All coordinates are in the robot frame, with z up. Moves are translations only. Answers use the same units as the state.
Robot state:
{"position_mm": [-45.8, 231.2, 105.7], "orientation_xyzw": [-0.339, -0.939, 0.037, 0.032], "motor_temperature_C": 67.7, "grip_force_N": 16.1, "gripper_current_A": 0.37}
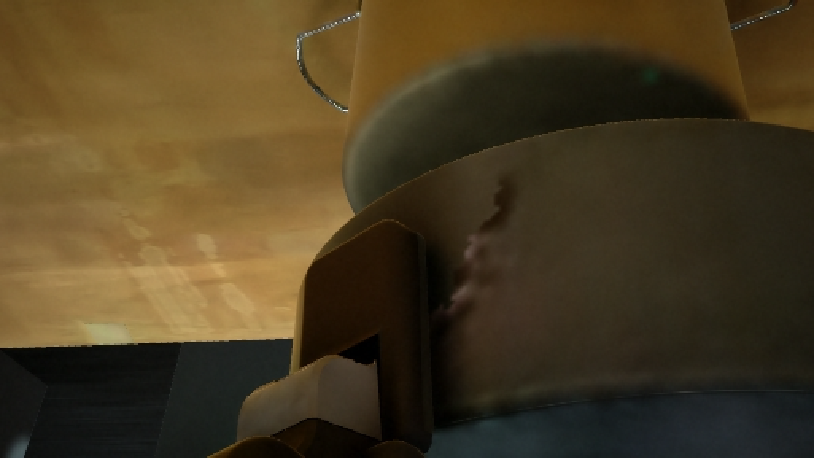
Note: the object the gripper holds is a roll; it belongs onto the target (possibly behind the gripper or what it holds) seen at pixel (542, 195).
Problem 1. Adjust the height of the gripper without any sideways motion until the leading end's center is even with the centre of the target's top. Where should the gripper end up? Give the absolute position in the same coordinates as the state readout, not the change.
[-45.8, 231.2, 84.1]

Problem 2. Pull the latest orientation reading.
[-0.339, -0.939, 0.037, 0.032]
